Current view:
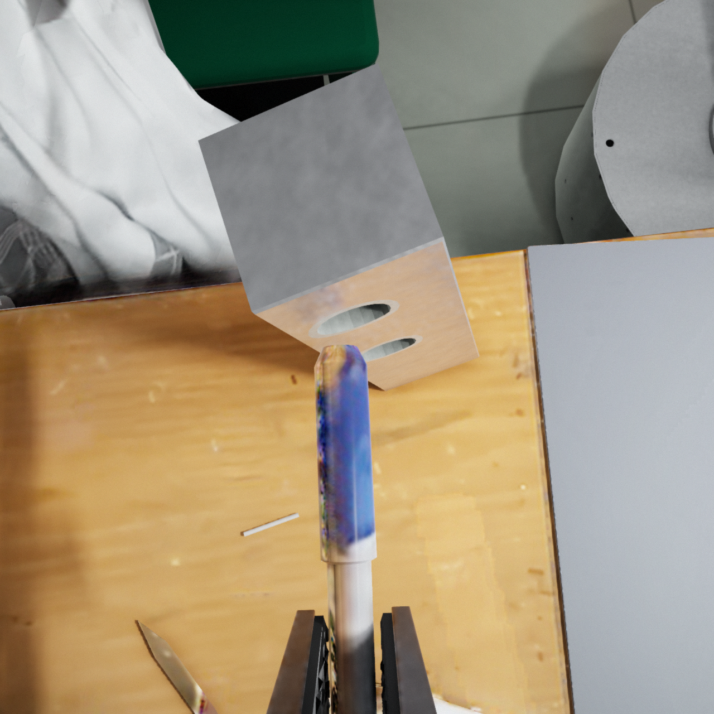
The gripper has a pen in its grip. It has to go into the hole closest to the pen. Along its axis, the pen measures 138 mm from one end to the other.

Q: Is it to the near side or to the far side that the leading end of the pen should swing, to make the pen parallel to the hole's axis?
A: Far side
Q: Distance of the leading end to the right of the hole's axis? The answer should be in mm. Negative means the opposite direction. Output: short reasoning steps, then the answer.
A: Leading end at (340, 347), hole at (354, 319)
Gap along the axis ≈ 5.1 mm
Pushed straight in, it lands at (333, 326)
Its miss has a component of 22.4 px left
Scale that way ≈ 4.41 px/mm
Offset = 22.4 / 4.41 = 5.1 mm
Answer: -5.1
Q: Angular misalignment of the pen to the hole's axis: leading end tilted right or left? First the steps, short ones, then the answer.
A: Leading end at (340, 347)
50 mm back along its center line: (348, 574)
If it were straight, that would be at (413, 565)
The difference has a component of 66.0 px left
At about 4.66 px/mm, that's 66.0 / 4.66 = 14.2 mm
Its tail end leans asin(14.2 / 50) = 16° that way, so its leading end points right
Answer: Right
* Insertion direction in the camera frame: [-0.32, -0.93, 0.20]
